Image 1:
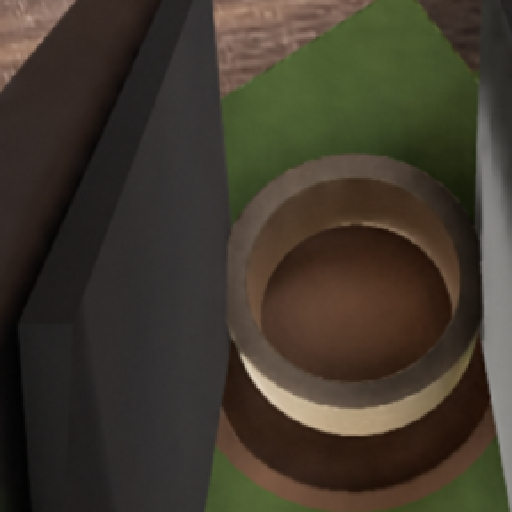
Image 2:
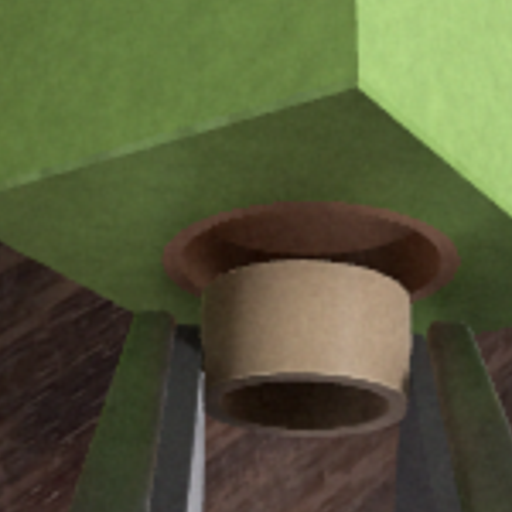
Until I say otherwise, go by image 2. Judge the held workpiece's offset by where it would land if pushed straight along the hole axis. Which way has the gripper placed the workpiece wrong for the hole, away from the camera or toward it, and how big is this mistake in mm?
Away from the camera, 1.6 mm.
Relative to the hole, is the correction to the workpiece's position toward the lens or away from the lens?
Toward the lens
